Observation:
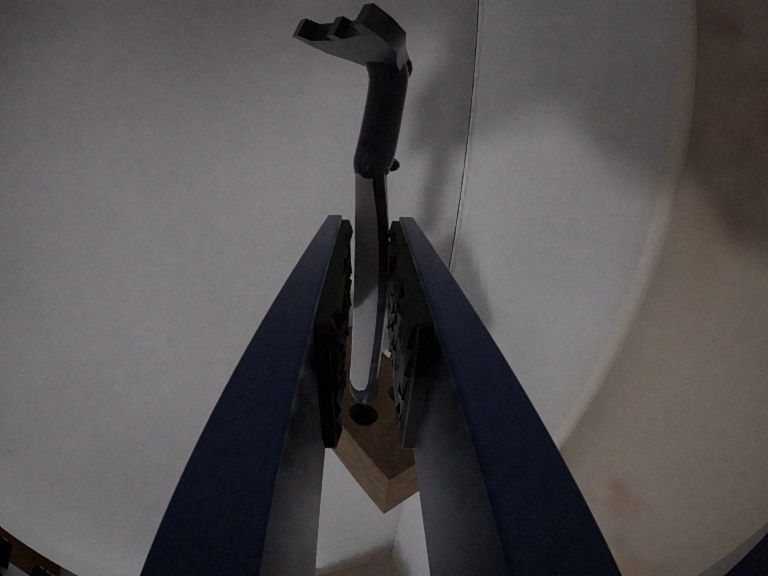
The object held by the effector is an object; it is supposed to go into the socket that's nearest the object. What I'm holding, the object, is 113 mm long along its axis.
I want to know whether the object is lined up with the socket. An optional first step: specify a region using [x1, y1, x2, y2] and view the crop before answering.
[280, 310, 430, 460]
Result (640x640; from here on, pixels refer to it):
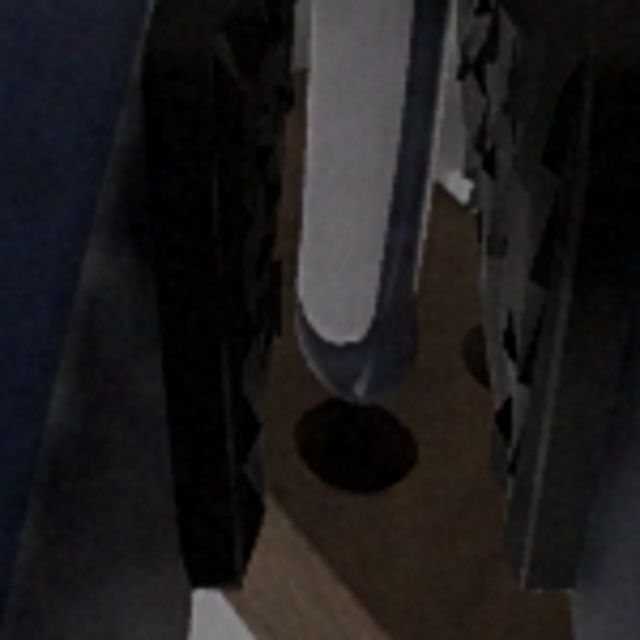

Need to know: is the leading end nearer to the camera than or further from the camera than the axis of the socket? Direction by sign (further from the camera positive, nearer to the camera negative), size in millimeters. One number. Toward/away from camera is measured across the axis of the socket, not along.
0

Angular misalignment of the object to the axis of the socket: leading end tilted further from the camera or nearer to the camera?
Further

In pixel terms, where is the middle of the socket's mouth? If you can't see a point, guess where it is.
x=355, y=443

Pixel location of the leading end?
x=356, y=366

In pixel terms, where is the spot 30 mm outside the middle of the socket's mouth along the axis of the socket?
x=360, y=198

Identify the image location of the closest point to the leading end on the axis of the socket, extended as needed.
x=356, y=366

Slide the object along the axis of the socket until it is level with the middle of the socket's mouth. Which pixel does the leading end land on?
x=355, y=443
